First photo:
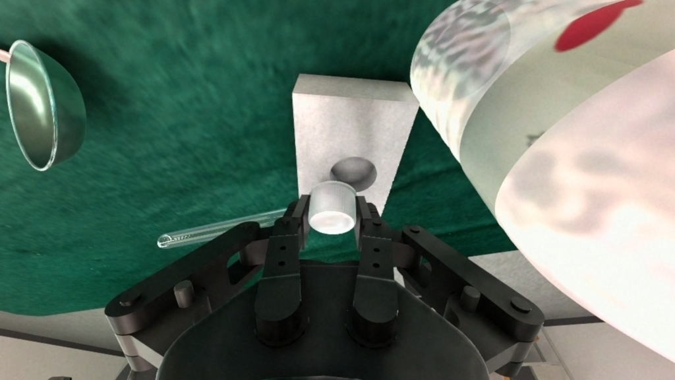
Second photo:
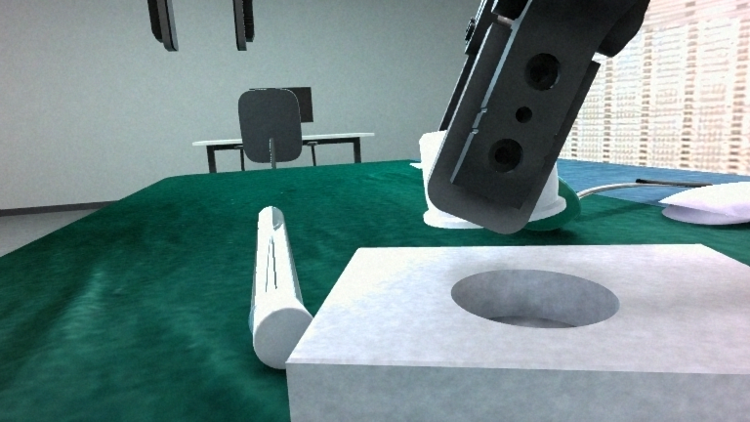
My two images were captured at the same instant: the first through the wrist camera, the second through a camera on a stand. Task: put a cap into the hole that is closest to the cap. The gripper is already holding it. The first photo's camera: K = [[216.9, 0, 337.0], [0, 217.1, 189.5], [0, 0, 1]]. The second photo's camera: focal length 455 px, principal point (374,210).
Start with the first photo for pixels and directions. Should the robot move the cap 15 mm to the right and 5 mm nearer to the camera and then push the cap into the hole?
No. Tilt the cap's tail end 6° nearer to the camera, pivoting on its leading end. Then make that move, and guide it straight in.
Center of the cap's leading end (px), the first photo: (333,196)
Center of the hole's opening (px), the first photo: (353,176)
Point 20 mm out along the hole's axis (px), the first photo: (354,195)
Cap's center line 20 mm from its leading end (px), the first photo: (332,220)
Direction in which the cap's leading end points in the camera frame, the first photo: [0.02, -0.77, 0.64]
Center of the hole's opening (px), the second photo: (530,293)
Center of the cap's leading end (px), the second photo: (492,212)
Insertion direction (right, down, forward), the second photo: [0.05, 0.98, 0.18]
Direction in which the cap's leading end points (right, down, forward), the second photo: [0.15, 0.98, 0.15]
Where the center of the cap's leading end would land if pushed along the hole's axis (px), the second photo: (492,273)
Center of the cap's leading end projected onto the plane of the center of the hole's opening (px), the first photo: (333,181)
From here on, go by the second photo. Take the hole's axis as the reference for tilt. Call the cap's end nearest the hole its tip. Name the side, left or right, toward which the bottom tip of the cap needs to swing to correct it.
left
